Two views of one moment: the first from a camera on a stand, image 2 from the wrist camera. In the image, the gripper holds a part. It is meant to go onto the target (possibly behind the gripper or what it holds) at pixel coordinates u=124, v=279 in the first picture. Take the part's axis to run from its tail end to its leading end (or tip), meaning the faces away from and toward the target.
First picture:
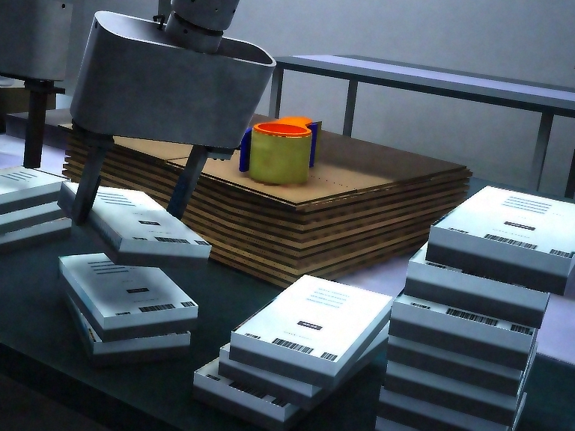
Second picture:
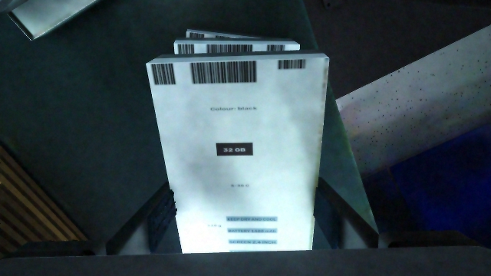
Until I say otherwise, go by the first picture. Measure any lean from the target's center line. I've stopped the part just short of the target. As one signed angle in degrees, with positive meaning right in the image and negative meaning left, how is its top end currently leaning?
11°
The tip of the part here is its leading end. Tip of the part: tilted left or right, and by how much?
Left by 11°
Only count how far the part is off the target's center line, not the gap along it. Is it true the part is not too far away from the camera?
Yes
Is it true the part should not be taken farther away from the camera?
No
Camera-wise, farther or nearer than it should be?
Nearer
